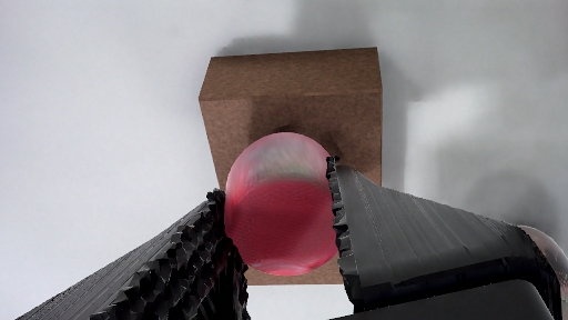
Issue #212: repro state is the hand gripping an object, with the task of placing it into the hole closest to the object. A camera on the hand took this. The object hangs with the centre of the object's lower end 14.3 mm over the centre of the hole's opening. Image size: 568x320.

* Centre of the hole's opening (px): (294, 177)
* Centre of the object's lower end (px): (282, 188)
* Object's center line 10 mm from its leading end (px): (285, 218)
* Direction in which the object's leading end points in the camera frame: [-0.07, -0.65, 0.75]
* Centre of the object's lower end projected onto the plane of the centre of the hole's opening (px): (286, 151)

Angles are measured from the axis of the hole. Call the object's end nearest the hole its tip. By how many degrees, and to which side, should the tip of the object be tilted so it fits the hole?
8° to the right

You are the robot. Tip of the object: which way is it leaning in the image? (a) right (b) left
b

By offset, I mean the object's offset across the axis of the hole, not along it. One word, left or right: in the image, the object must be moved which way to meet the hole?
right

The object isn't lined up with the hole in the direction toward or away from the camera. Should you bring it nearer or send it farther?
Farther

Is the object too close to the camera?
Yes.
